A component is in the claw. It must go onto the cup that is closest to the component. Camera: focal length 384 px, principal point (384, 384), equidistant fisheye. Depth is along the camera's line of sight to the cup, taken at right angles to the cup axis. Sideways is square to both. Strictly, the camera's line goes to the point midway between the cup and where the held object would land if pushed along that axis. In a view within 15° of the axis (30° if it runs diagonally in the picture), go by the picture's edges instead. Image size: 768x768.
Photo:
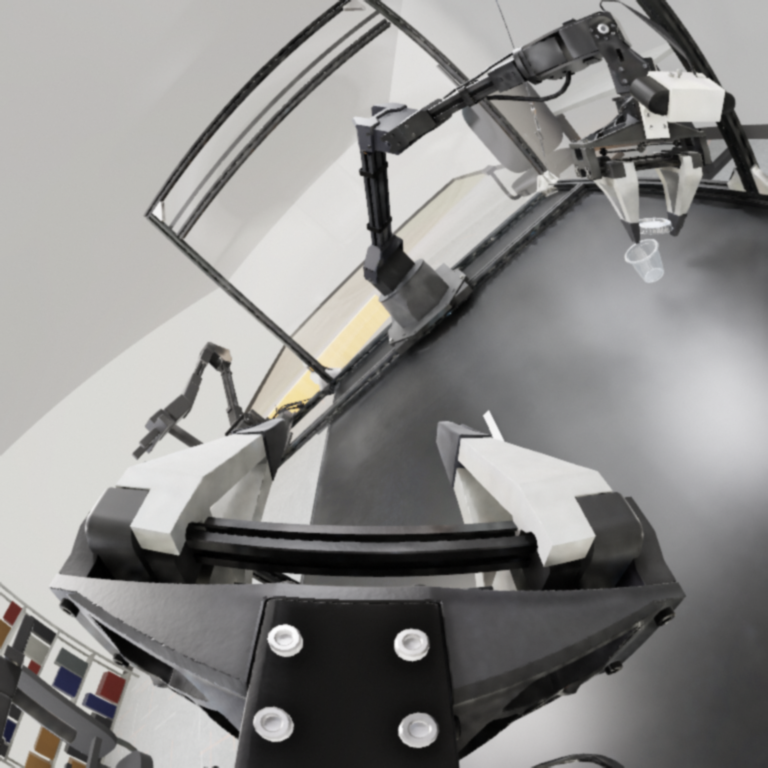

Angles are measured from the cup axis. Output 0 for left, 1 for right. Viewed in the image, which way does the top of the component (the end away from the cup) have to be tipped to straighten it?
0
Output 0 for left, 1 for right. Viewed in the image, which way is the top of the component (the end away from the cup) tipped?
1
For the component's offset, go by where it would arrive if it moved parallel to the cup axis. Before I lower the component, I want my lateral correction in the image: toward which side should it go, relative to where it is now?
The left.
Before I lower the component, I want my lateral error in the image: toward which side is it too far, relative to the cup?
The right.
